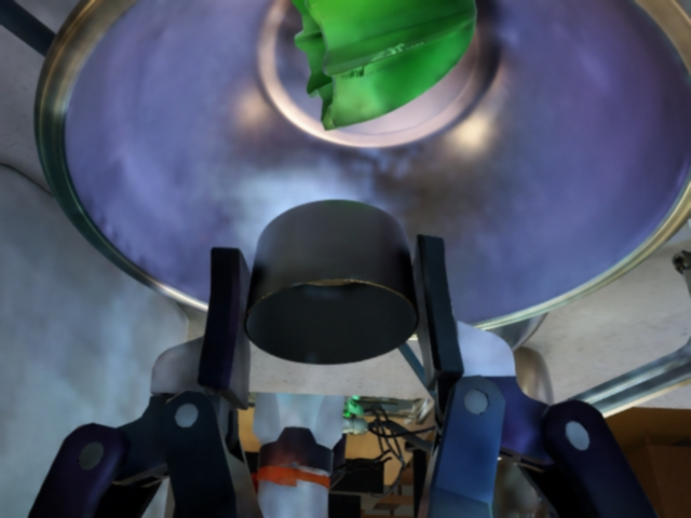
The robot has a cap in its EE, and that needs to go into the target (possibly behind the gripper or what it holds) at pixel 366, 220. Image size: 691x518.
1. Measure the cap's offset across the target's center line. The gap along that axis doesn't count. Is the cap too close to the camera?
Yes.

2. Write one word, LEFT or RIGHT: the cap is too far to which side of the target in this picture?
LEFT

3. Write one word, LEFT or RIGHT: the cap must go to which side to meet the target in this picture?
RIGHT

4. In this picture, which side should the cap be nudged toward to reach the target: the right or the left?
It should be nudged toward the right.

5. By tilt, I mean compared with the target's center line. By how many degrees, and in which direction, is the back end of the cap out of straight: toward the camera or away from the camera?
4.7°, toward the camera

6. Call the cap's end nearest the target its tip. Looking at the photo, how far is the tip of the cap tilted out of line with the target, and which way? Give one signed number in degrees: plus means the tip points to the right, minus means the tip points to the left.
-4.3°

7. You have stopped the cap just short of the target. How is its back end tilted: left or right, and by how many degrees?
Right, 4.3°

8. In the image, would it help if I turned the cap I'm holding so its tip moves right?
Yes
